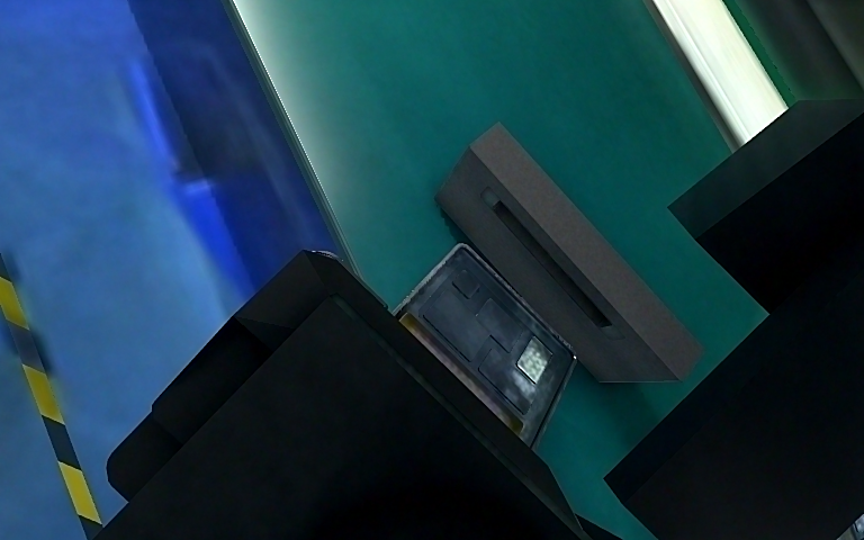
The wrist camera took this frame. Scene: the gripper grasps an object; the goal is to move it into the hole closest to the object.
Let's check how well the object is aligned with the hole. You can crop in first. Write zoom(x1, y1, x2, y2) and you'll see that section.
zoom(370, 150, 650, 430)
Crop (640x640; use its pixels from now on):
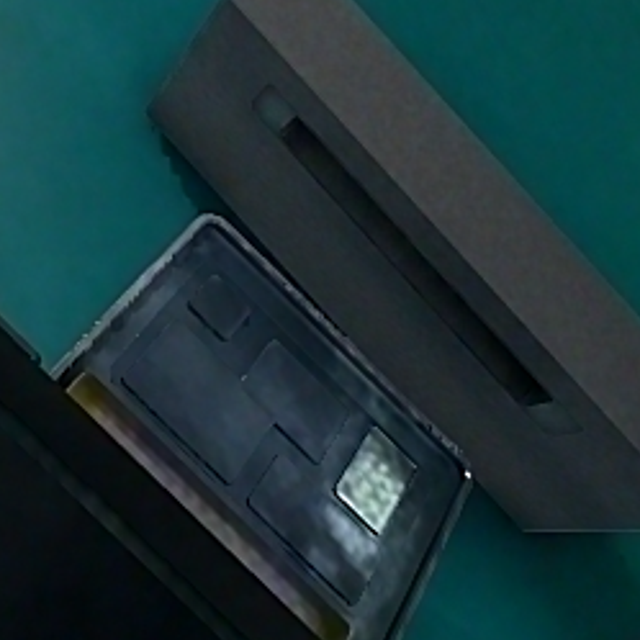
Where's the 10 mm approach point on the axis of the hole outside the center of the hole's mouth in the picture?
[384, 292]
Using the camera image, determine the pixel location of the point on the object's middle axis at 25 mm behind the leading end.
[285, 419]
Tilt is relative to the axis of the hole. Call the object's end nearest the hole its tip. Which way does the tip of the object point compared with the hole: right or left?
Left
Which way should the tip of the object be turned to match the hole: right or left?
Right
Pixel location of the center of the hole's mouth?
[412, 264]
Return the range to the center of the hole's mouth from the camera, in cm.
23.8 cm
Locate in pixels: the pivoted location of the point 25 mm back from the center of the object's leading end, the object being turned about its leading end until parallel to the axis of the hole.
[259, 423]
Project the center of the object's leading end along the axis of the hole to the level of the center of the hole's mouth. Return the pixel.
[413, 265]
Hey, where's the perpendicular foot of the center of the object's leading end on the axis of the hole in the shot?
[336, 342]
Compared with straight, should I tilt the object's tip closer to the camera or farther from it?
Closer to the camera.
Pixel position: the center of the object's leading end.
[336, 344]
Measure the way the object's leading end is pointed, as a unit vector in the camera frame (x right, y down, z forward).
[0.53, -0.55, 0.64]
